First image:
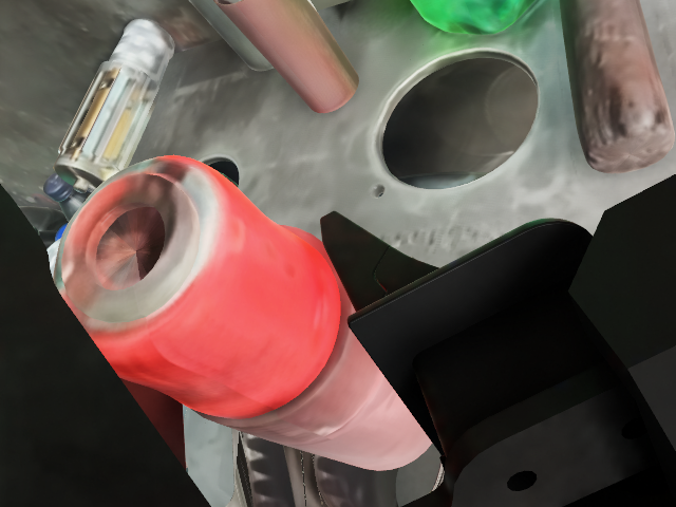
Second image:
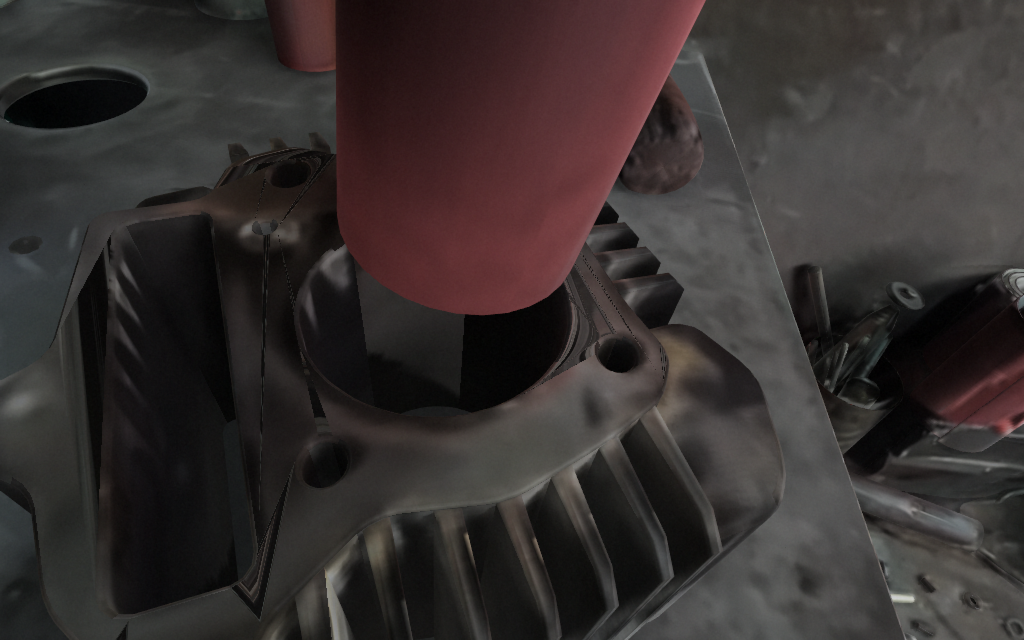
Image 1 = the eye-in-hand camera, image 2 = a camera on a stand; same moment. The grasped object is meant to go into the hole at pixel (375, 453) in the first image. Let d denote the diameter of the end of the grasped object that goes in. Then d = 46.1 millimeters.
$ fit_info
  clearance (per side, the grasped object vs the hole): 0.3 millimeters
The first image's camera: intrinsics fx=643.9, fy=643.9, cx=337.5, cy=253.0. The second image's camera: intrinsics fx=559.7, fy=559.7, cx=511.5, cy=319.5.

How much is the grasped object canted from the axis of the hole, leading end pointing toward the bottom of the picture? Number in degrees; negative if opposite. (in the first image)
0

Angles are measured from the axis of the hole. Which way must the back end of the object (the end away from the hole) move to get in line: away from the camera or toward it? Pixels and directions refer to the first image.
Away from the camera

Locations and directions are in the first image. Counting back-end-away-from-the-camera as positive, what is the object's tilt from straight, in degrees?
-9 degrees
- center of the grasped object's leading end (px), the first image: (380, 401)
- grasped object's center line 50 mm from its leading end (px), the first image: (327, 367)
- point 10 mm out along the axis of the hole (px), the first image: (362, 447)
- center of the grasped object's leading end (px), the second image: (462, 219)
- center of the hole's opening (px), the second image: (437, 301)
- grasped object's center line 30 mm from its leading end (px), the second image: (496, 75)
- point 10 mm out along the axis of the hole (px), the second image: (438, 259)
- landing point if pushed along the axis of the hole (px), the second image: (461, 242)
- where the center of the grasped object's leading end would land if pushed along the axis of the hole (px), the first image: (387, 405)

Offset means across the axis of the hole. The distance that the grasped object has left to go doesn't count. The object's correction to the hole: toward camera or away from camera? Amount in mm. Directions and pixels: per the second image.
Toward camera, 16 mm.

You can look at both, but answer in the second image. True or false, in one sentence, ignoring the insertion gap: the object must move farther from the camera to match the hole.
False, it must not move farther from the camera.

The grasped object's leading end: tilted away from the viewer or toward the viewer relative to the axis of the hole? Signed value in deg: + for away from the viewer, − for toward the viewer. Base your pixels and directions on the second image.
4

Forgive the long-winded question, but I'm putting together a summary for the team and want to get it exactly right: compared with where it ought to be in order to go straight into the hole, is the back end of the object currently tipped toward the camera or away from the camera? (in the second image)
Toward
